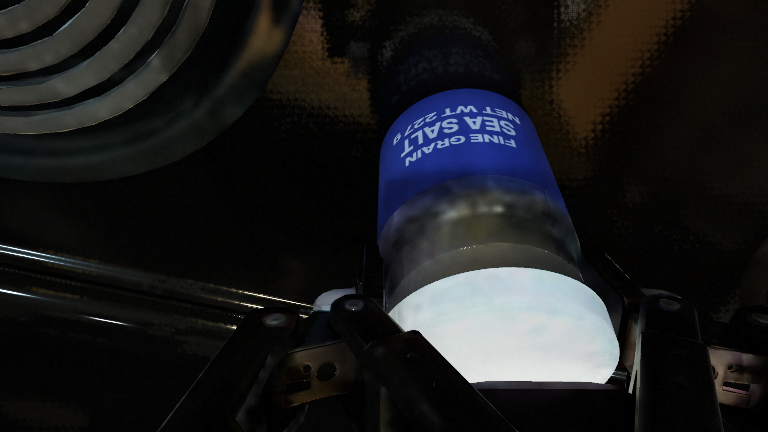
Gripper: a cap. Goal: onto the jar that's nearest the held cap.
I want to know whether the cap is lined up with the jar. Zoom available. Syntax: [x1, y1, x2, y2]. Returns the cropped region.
[280, 12, 700, 432]
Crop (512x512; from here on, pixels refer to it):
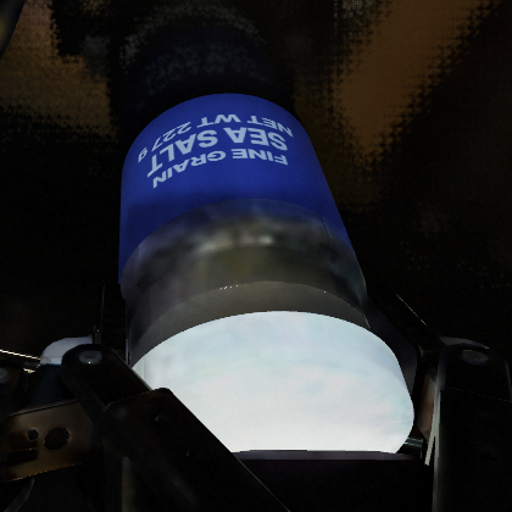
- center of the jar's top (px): (250, 369)
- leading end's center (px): (256, 398)
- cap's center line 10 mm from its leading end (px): (263, 436)
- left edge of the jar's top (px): (132, 387)
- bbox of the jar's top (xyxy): [130, 283, 374, 435]
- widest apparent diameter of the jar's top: 246 px
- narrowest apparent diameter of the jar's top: 150 px
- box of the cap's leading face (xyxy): [119, 310, 399, 461]
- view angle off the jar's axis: 53 degrees
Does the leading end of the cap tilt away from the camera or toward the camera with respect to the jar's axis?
toward
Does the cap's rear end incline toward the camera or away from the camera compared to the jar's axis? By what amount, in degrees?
away, 3 degrees
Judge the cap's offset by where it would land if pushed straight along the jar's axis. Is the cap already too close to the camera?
No
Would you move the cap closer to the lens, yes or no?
Yes
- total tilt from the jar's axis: 3 degrees
